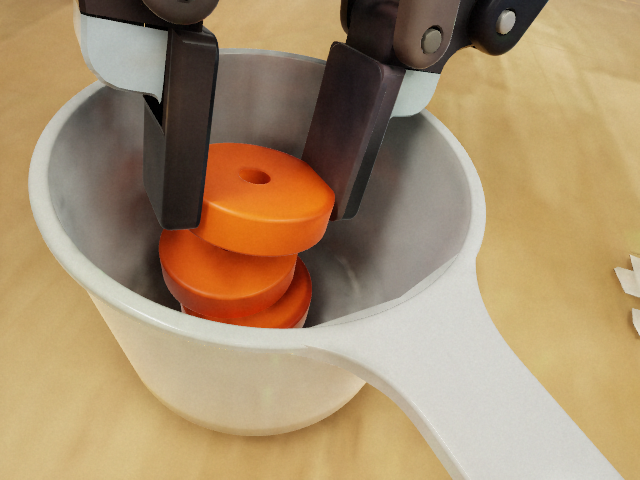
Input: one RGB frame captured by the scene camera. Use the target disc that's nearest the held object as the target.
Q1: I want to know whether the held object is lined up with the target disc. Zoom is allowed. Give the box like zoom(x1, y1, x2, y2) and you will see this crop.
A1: zoom(70, 60, 380, 370)
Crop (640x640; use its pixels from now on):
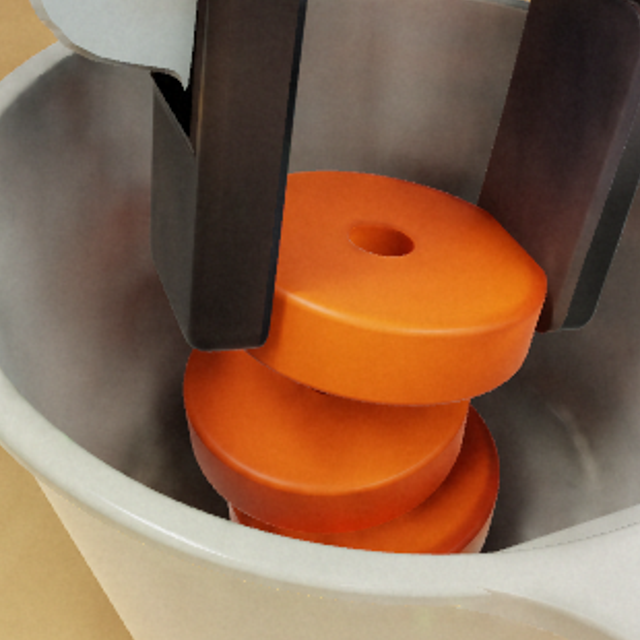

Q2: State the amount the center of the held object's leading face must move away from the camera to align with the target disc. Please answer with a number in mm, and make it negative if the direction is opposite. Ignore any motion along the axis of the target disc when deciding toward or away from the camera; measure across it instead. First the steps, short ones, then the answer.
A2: Lower end at (376, 313), target disc at (331, 372)
Gap along the axis ≈ 13.1 mm
Pushed straight on, it lands at (372, 384)
Its miss has a component of 11.6 px nearer to the camera
Scale that way ≈ 5.88 px/mm
Offset = 11.6 / 5.88 = 2.0 mm
=> 2.0

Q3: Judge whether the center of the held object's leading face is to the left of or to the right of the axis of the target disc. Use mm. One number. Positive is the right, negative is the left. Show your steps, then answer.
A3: Lower end at (376, 313), target disc at (331, 372)
Gap along the axis ≈ 13.1 mm
Pushed straight on, it lands at (372, 384)
Its miss has a component of 41.1 px to the right
Scale that way ≈ 7.85 px/mm
Offset = 41.1 / 7.85 = 5.2 mm
=> 5.2

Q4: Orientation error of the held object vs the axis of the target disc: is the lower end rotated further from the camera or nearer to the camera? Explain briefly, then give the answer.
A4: If it were straight, the held object would be seen about 45° from end-on
It's seen about 59° from end-on
Its top leans 59 - 45 = 14° further from the camera, so its lower end points nearer to the camera
=> Nearer

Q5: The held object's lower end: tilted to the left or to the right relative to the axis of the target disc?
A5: Left

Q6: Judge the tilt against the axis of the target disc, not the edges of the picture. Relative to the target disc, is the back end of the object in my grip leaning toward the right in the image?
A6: Yes

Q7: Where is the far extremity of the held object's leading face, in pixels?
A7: (371, 241)

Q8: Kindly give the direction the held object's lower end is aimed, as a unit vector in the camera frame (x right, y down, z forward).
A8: [-0.26, 0.81, 0.53]

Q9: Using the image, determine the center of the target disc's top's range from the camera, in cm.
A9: 11.8 cm

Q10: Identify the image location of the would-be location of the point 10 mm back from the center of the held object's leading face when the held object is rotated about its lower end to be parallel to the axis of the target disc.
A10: (380, 250)

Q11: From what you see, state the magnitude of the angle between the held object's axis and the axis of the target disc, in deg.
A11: 16
